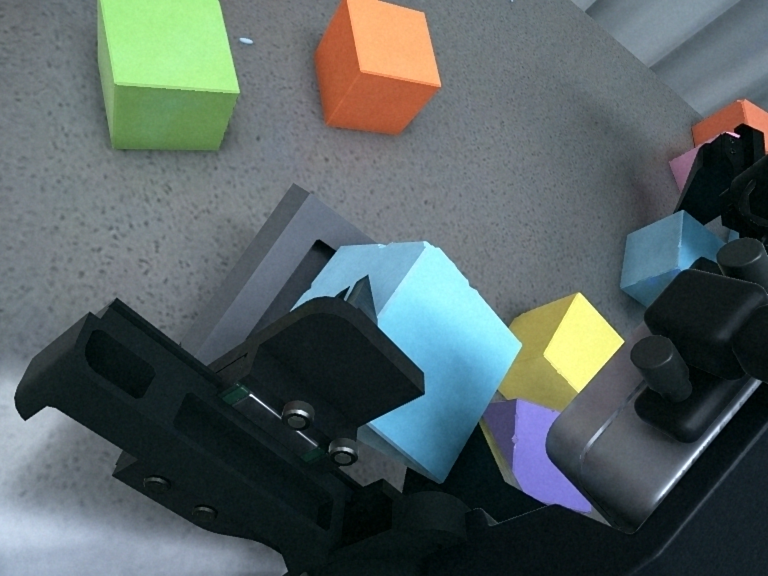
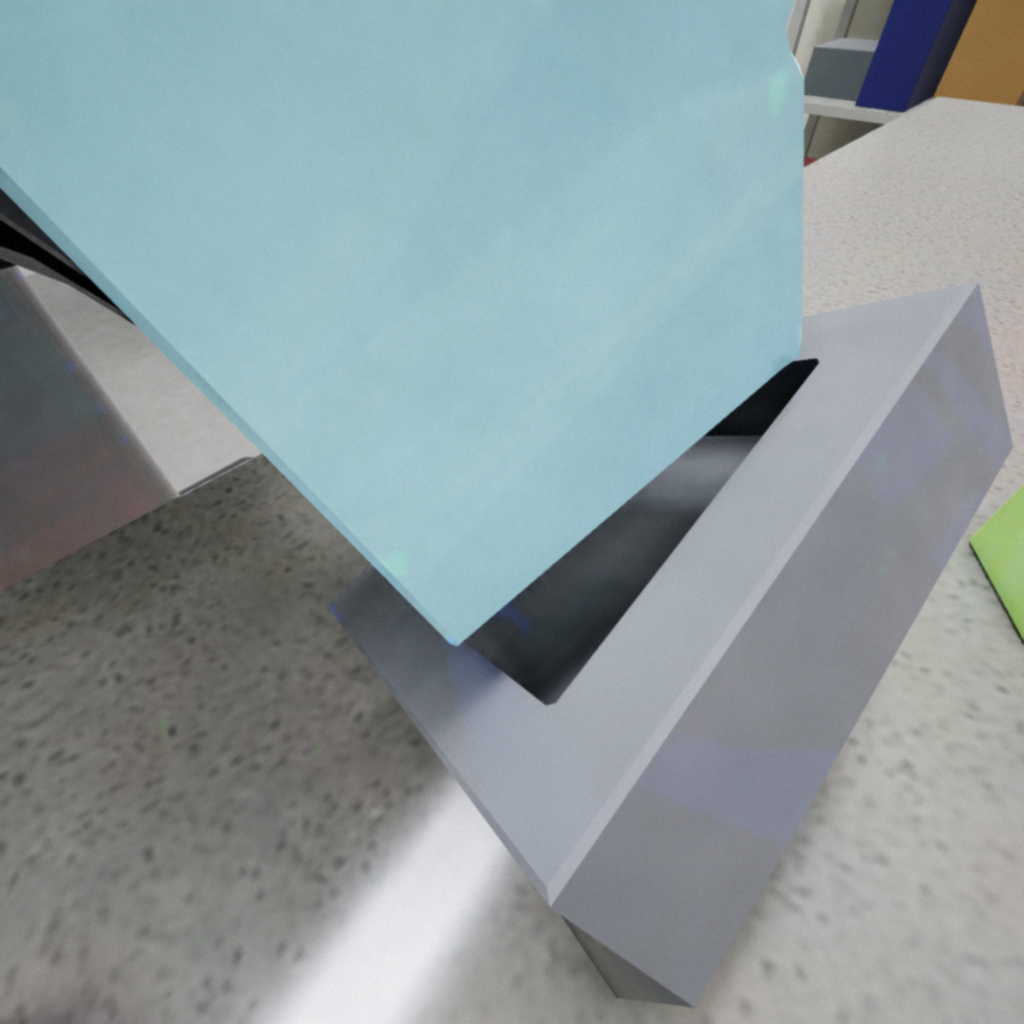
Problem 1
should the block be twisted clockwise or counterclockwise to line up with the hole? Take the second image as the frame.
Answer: counterclockwise

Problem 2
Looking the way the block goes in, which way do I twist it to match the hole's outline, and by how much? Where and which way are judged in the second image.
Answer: Counterclockwise, 11°

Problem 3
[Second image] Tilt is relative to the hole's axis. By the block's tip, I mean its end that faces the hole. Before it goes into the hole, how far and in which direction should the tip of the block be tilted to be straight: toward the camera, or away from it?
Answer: 17° toward the camera

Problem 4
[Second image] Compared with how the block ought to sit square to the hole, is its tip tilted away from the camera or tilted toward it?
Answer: Away from the camera

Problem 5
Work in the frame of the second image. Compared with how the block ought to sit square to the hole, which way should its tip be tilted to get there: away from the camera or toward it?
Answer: Toward it

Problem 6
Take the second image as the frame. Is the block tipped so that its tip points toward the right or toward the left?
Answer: Its tip points toward the left.

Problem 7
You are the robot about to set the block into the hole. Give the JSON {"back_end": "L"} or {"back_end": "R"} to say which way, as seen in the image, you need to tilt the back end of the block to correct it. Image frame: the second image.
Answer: {"back_end": "L"}

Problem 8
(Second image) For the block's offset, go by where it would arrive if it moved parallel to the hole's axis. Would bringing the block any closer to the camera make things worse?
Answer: Yes

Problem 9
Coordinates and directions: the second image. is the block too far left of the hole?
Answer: no

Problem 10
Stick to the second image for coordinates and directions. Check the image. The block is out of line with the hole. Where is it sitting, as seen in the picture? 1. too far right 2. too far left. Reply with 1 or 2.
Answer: 1
